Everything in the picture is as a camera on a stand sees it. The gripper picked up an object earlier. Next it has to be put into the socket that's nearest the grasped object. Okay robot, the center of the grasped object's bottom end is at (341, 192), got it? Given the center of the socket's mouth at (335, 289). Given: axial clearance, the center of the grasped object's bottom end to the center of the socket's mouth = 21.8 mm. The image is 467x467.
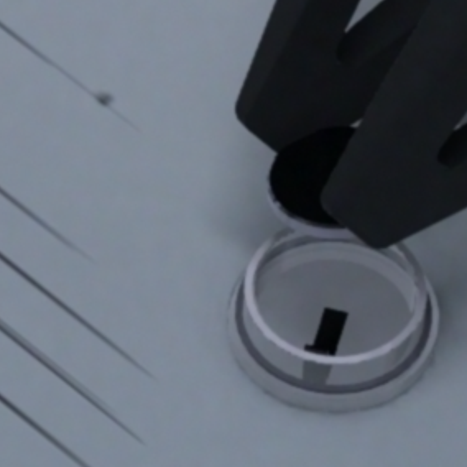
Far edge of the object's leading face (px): (346, 141)
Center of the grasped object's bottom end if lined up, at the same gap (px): (342, 193)
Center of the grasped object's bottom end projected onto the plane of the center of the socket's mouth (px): (334, 288)

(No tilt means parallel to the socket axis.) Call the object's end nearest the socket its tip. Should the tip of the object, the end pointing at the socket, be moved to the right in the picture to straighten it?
No

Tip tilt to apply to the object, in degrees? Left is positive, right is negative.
+6°

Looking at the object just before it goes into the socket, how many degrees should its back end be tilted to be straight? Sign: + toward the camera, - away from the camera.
+8°

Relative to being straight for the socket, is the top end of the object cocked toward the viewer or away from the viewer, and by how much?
Away from the viewer, 8°

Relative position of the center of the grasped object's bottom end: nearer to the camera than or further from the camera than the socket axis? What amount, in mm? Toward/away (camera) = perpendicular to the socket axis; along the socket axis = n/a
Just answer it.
0 mm
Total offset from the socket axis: 0 mm
